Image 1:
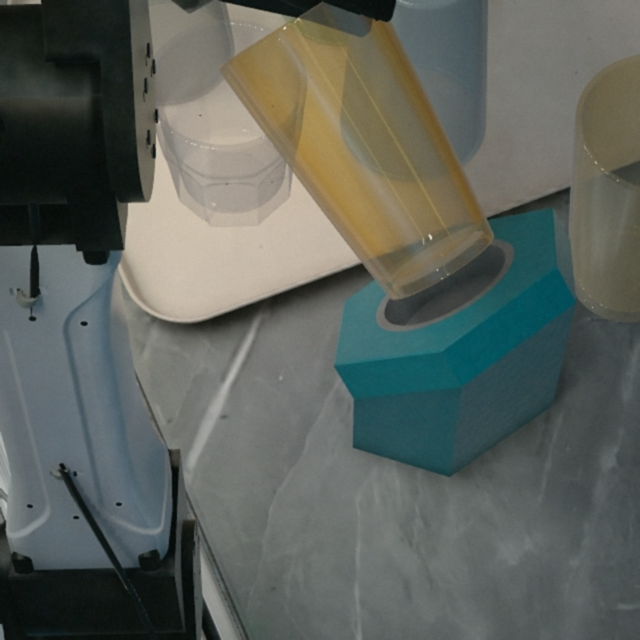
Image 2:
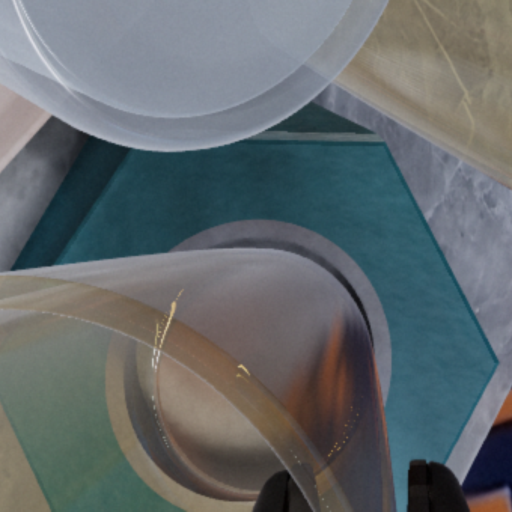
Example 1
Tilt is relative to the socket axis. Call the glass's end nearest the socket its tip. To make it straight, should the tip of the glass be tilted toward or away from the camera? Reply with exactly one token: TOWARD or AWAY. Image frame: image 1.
AWAY
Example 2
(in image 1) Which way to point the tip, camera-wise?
Away from the camera.
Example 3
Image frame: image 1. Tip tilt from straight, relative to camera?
13° toward the camera.
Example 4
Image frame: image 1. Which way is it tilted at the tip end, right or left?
right
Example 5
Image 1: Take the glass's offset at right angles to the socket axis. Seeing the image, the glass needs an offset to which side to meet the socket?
The left
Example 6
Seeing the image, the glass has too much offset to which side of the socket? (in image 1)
The right
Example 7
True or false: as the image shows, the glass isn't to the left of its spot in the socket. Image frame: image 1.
True
